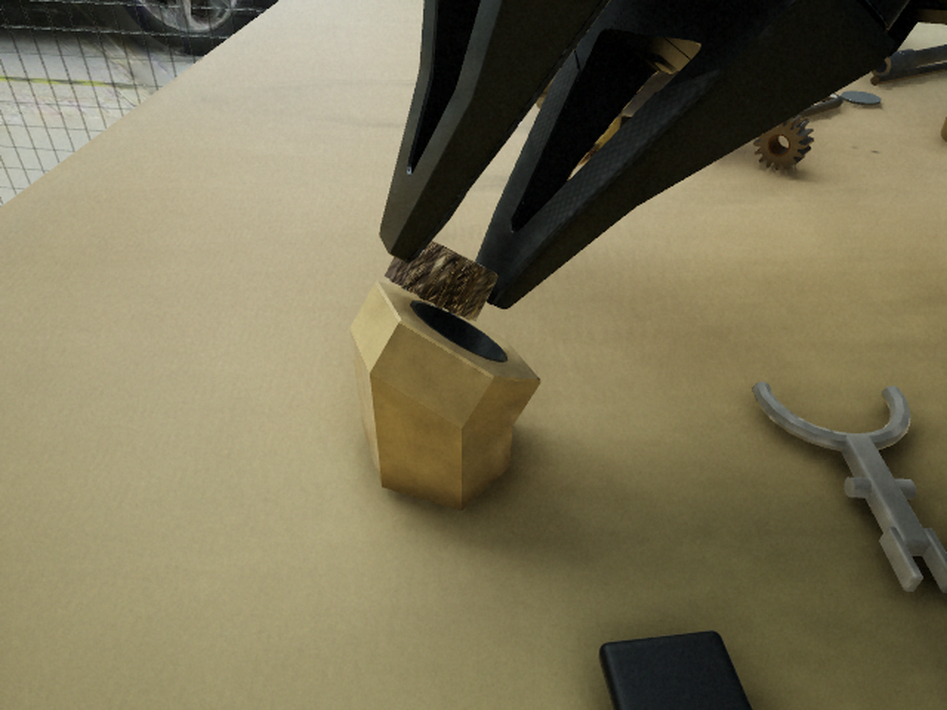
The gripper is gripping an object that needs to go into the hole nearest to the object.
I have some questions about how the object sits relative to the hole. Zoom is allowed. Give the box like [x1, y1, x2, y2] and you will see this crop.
[280, 200, 580, 500]
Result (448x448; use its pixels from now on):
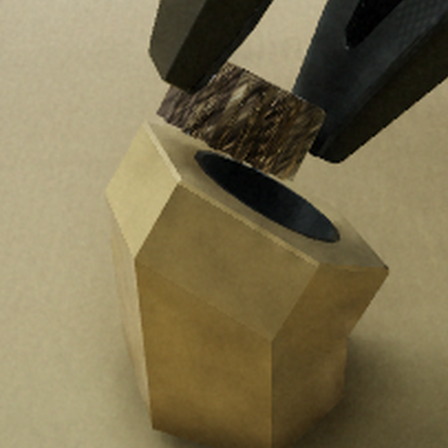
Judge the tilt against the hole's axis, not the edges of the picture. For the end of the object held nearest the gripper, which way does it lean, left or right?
left
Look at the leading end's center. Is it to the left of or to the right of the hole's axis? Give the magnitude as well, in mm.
left, 8.7 mm
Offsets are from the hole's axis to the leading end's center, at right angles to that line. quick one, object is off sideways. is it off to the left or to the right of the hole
to the left
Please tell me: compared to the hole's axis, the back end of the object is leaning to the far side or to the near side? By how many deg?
far side, 7°
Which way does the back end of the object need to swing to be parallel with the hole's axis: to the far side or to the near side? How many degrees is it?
near side, 7°
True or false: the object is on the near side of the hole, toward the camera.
True
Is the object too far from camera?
No
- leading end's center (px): (224, 147)
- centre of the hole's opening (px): (268, 195)
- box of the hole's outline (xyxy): [202, 154, 333, 238]
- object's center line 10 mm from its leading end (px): (257, 81)
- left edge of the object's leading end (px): (156, 112)
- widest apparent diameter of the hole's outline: 152 px
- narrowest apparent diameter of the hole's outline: 34 px
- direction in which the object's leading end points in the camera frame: [-0.45, 0.88, 0.13]
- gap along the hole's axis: 3.4 mm
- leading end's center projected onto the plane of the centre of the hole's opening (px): (212, 168)
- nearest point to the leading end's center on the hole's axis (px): (280, 175)
